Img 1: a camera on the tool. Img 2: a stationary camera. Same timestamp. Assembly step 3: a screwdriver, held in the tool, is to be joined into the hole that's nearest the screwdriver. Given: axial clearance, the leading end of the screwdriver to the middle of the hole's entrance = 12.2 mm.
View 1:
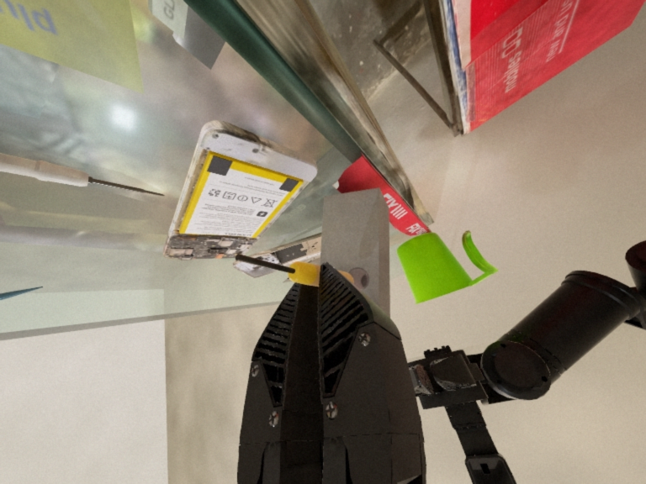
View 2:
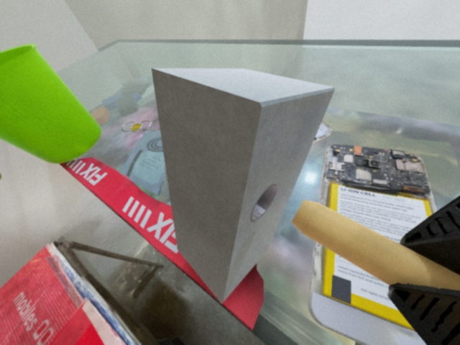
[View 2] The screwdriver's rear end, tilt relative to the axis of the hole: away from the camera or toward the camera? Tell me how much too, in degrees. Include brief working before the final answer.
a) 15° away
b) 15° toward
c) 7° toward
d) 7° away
If it were straight, the screwdriver would be seen about 83° from end-on
It's seen about 90° from end-on
Its rear end leans 90 - 83 = 7° away from the camera, so its leading end points toward the camera
So: d
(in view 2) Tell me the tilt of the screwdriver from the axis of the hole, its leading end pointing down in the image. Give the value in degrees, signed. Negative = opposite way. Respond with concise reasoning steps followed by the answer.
Leading end at [297, 210]
30 mm back along its center line: [388, 261]
If it were straight, that would be at [390, 269]
The difference has a component of 6.5 px up in the image
At about 3.25 px/mm, that's 6.5 / 3.25 = 2.0 mm
Its rear end leans asin(2.0 / 30) = 4° that way, so its leading end points down in the image
So: 4
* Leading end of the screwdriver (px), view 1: [347, 281]
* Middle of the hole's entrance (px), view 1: [357, 279]
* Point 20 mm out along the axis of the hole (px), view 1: [349, 277]
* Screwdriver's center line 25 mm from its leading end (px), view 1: [330, 278]
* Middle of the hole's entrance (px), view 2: [264, 203]
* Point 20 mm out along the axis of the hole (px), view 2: [310, 234]
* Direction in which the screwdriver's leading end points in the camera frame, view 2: [-0.80, -0.44, 0.41]
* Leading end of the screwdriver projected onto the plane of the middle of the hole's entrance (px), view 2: [271, 194]
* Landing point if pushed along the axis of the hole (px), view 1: [352, 282]
